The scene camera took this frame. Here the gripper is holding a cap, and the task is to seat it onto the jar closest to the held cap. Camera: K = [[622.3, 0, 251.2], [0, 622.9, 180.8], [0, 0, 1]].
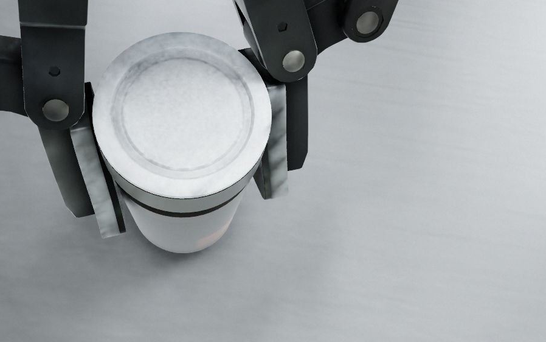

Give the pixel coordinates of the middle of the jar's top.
(182, 140)
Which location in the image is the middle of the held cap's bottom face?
(183, 132)
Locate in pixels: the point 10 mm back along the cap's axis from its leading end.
(183, 116)
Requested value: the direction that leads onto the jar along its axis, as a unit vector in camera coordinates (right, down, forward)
[-0.10, 0.21, 0.97]
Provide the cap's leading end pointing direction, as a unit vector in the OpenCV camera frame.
[-0.11, 0.29, 0.95]
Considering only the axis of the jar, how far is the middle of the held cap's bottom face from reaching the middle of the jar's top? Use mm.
8.2 mm
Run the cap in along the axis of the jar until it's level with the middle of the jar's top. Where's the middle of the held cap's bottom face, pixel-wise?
(183, 141)
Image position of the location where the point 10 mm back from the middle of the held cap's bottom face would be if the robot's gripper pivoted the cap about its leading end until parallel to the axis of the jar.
(182, 119)
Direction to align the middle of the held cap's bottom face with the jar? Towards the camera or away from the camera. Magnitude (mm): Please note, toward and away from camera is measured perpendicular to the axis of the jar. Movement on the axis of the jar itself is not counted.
0.4 mm away
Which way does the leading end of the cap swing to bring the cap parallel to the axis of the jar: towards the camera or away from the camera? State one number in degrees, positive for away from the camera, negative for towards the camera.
4.7
